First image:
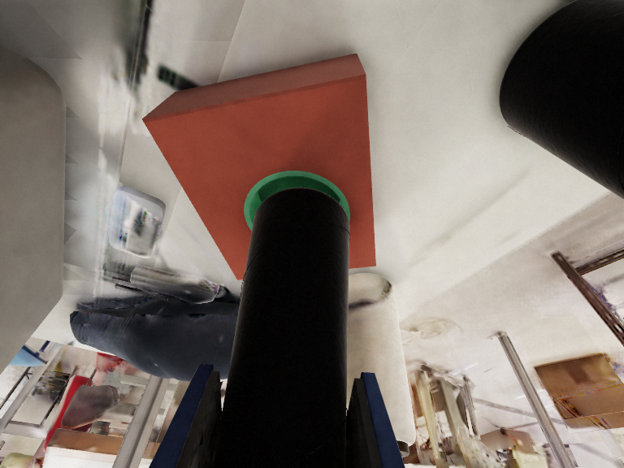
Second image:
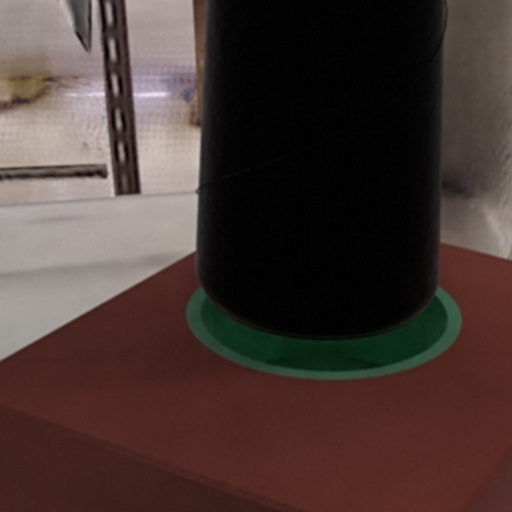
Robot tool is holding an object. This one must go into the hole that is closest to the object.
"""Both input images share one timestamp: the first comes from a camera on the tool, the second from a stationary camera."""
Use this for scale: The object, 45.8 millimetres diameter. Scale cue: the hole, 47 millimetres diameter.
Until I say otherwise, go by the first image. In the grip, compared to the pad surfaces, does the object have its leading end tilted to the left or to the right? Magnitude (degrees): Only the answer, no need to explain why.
1 degree right

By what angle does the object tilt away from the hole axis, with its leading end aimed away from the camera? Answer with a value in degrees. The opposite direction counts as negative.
-1

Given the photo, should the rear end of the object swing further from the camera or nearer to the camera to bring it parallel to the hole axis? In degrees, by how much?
1 degree nearer

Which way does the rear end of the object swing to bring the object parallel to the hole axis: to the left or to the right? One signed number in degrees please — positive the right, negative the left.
1
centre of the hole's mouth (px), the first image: (297, 217)
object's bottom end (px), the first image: (302, 222)
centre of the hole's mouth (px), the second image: (325, 310)
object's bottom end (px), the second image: (318, 290)
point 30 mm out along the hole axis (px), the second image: (328, 156)
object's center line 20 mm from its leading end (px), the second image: (321, 190)
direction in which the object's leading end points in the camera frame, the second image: [-0.10, 0.83, 0.55]
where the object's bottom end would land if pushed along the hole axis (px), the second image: (318, 305)
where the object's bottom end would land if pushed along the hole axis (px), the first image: (302, 218)

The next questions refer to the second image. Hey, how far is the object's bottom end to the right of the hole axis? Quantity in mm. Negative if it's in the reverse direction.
-1.4

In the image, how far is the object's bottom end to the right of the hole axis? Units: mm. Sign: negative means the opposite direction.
-1.4

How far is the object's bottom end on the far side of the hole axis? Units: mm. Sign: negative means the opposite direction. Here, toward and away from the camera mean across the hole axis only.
2.2

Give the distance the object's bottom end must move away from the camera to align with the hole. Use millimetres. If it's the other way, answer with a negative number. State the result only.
-2.2

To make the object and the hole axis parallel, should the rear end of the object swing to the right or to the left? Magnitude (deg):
1 degree left
